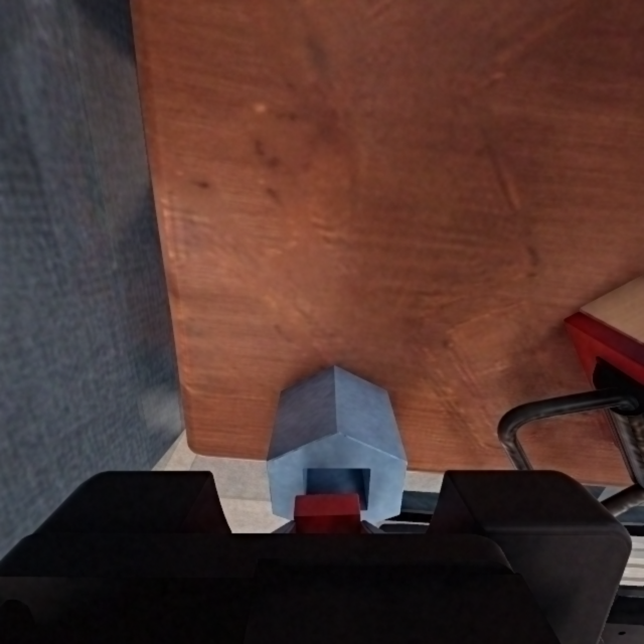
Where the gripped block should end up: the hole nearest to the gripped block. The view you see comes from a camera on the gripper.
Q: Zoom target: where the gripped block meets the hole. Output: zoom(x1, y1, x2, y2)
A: zoom(270, 430, 430, 590)
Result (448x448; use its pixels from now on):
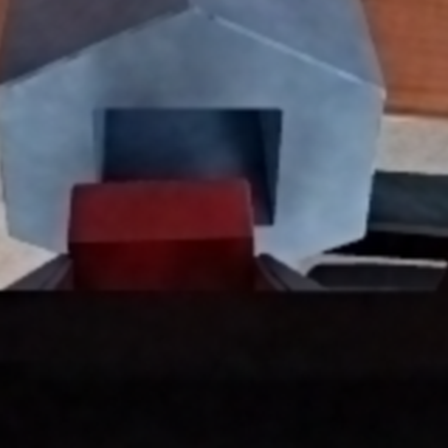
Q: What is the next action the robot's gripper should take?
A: Turn the gripped block 3° clockwise, as seen from its back end. Shift the gripped block 4 mm right and 8 mm closer to the camera. Then guide it straight in.
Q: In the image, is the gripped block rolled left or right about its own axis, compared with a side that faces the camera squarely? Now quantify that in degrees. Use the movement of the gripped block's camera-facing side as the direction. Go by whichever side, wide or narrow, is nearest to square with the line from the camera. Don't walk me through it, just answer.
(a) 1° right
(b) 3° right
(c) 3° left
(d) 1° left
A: c
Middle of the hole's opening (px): (186, 169)
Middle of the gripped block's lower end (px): (164, 232)
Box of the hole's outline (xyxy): [91, 108, 283, 226]
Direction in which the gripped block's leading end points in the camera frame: [0.01, -0.42, 0.91]
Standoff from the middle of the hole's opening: 6 mm
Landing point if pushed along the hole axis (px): (163, 200)
